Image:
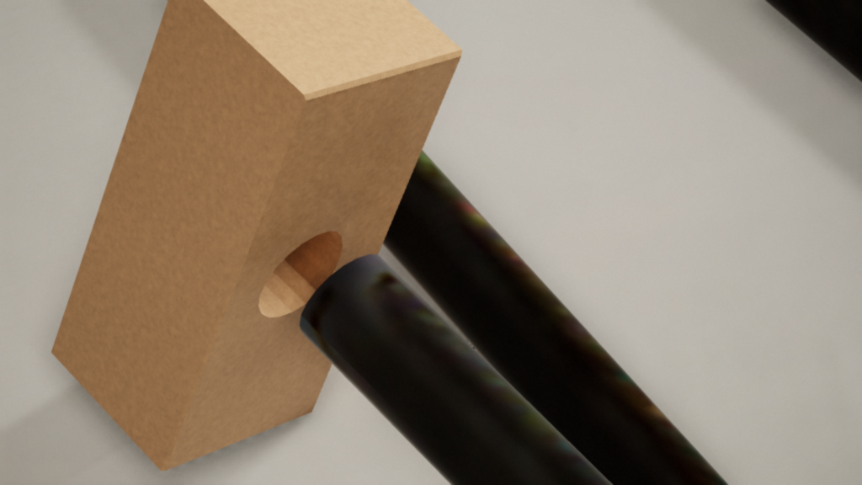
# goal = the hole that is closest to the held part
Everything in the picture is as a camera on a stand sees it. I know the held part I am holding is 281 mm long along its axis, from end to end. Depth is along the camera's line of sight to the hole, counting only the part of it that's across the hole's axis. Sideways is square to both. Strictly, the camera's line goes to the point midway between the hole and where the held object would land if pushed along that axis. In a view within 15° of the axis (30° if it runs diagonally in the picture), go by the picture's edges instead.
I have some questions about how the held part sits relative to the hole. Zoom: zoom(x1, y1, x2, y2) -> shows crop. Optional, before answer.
zoom(190, 55, 620, 485)
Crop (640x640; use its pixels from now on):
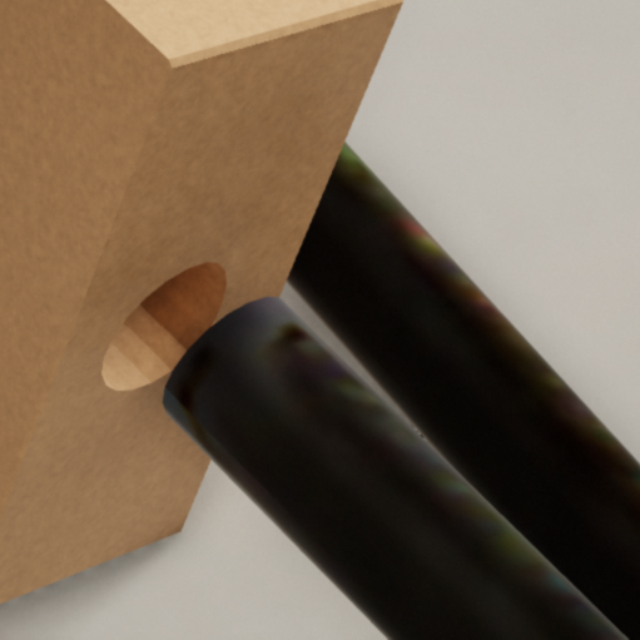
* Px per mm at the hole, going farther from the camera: 3.9
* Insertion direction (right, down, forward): [-0.65, -0.62, 0.43]

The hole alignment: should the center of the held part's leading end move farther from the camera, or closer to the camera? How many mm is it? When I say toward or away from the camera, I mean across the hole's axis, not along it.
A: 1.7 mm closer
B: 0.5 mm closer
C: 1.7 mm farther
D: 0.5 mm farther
C
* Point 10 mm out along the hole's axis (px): (220, 380)
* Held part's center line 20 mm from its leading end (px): (335, 467)
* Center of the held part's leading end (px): (225, 357)
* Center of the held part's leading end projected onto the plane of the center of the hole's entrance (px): (175, 307)
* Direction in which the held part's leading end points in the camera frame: [-0.64, -0.62, 0.45]
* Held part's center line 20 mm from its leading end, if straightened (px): (337, 467)
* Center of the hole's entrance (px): (166, 326)

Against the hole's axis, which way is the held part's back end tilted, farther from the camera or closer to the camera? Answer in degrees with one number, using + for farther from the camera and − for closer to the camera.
-1
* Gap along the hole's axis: 9.2 mm
